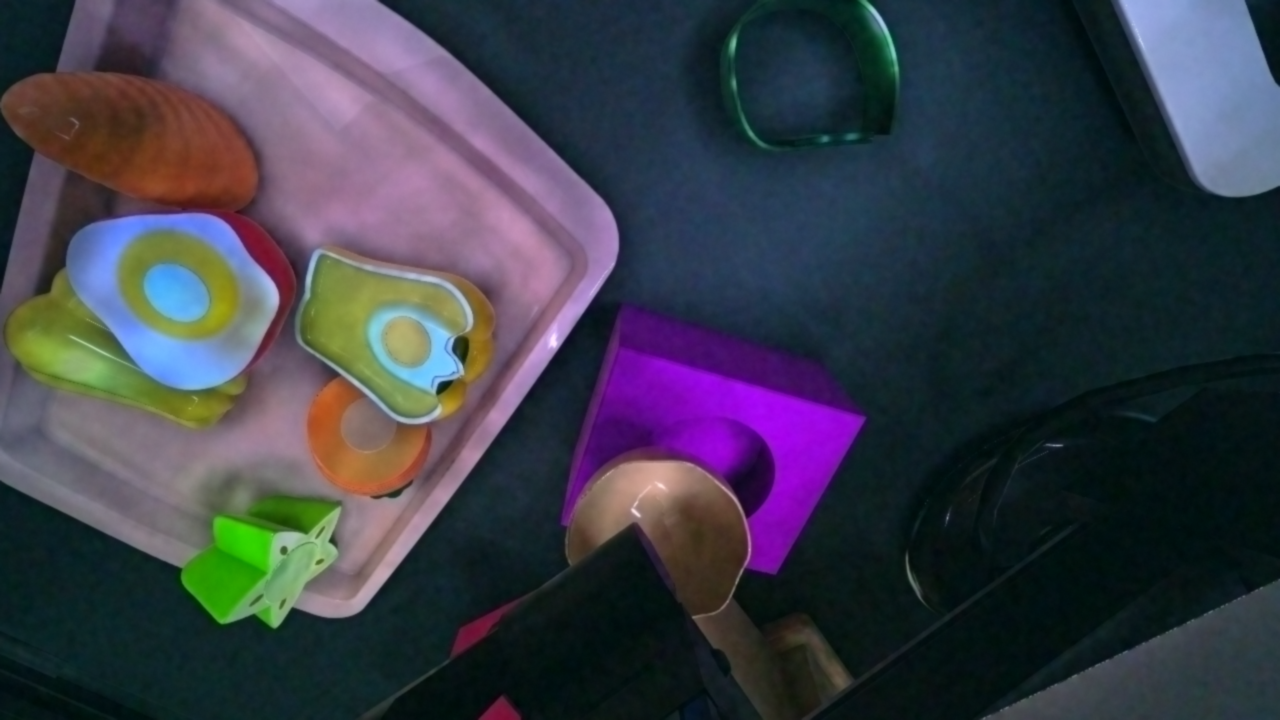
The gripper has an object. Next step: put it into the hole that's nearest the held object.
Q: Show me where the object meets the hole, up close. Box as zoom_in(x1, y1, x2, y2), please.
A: zoom_in(460, 270, 910, 720)
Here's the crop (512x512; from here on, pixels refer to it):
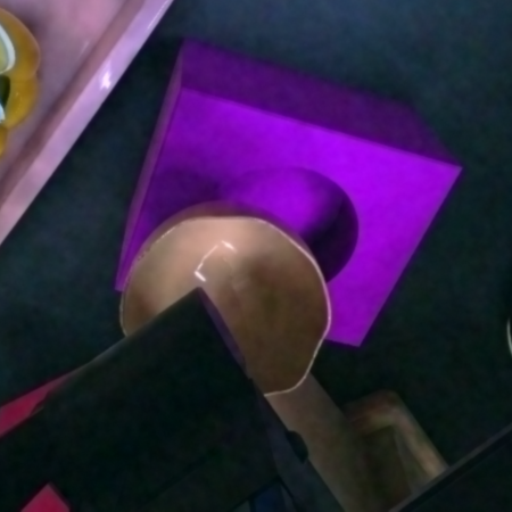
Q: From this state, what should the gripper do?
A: Swing the object's rear end 14 degrees away from the viewer, pivoting on its leading end. Shift the object 14.5 mm to the right. Then guide it straight in.
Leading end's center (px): (224, 254)
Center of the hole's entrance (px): (276, 236)
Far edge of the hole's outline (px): (283, 299)
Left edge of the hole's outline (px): (195, 246)
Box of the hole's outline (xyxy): [194, 165, 358, 299]
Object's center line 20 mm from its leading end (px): (224, 293)
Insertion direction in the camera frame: [-0.01, -0.41, 0.91]
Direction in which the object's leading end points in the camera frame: [0.03, -0.17, 0.98]
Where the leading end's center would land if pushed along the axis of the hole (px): (223, 241)
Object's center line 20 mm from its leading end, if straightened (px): (228, 311)
